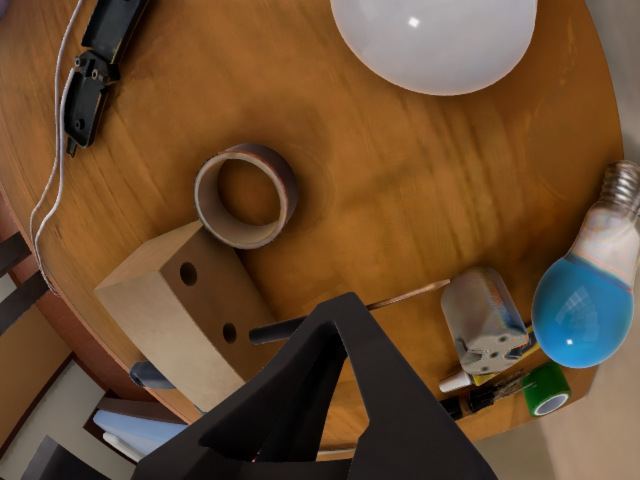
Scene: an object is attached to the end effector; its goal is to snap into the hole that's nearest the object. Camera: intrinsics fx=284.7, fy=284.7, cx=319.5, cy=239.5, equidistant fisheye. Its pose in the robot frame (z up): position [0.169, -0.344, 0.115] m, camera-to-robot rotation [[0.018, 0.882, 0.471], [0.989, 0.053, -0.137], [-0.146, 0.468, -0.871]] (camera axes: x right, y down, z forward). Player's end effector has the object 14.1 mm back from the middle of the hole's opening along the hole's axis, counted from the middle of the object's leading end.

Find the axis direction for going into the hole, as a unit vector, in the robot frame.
[0.33, -0.94, 0.00]

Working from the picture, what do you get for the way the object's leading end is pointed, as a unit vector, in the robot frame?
[0.50, -0.86, -0.10]

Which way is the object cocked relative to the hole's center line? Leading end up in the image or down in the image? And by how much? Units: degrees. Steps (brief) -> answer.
Leading end at (254, 336)
50 mm back along its center line: (362, 309)
If it were straight, that would be at (373, 318)
The difference has a component of 11.0 px up in the image
At about 2.9 px/mm, that's 11.0 / 2.9 = 3.8 mm
Its back end leans asin(3.8 / 50) = 4° that way, so its leading end points down in the image
Answer: down, 4°

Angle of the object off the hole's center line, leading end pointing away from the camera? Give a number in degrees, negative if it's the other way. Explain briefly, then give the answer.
If it were straight, the object would be seen about 57° from end-on
It's seen about 45° from end-on
Its back end leans 57 - 45 = 12° closer to the camera, so its leading end points farther from the camera
Answer: 12

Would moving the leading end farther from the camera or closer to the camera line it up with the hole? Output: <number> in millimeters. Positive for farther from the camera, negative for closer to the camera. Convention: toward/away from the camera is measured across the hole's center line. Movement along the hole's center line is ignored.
1.9

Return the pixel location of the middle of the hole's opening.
(229, 333)

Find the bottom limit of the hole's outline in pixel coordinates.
(231, 344)

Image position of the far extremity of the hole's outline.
(236, 332)

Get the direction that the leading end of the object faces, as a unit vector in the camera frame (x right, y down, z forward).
[-0.82, 0.35, 0.44]

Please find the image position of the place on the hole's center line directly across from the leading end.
(255, 330)

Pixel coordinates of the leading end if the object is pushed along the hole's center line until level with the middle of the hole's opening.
(228, 339)
